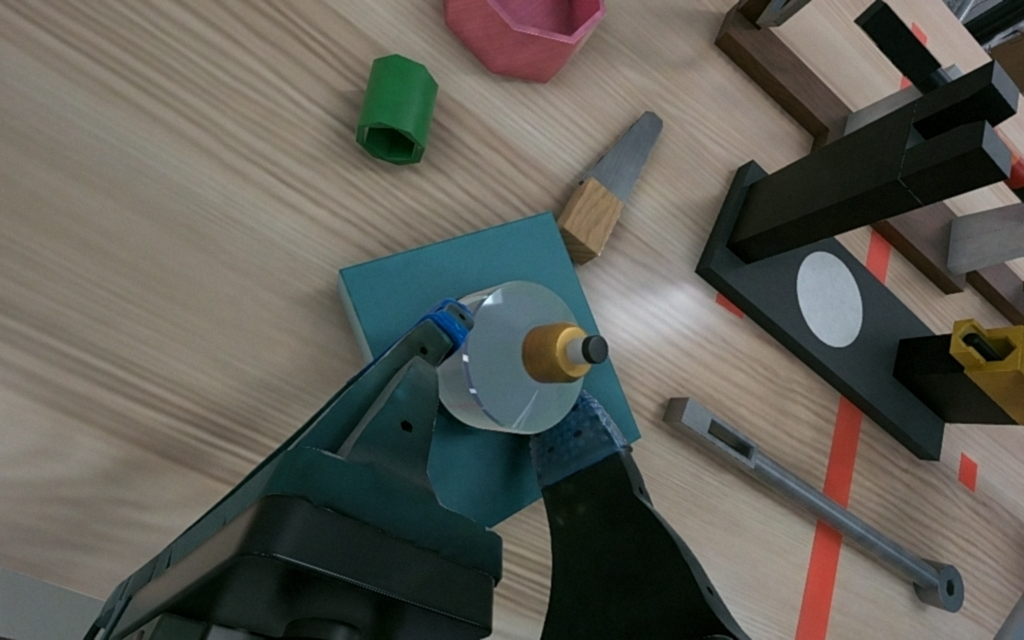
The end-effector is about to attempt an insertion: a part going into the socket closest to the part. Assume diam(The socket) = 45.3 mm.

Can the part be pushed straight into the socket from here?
Not yet. Swing the part's back end 5° toward the top of the picture and 12° toward the viewer, pivoting on its leading end. Then slide it straight in.
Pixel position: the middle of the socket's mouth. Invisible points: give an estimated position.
(484, 360)
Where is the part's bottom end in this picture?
(490, 359)
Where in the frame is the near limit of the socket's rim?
(418, 378)
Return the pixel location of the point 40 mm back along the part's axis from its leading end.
(576, 351)
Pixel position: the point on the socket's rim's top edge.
(467, 295)
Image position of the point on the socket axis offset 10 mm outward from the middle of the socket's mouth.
(494, 357)
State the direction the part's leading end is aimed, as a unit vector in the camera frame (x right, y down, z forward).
[-0.58, 0.12, 0.80]
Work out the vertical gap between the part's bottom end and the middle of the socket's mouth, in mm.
5.4 mm
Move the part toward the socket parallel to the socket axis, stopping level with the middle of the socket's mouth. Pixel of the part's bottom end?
(484, 360)
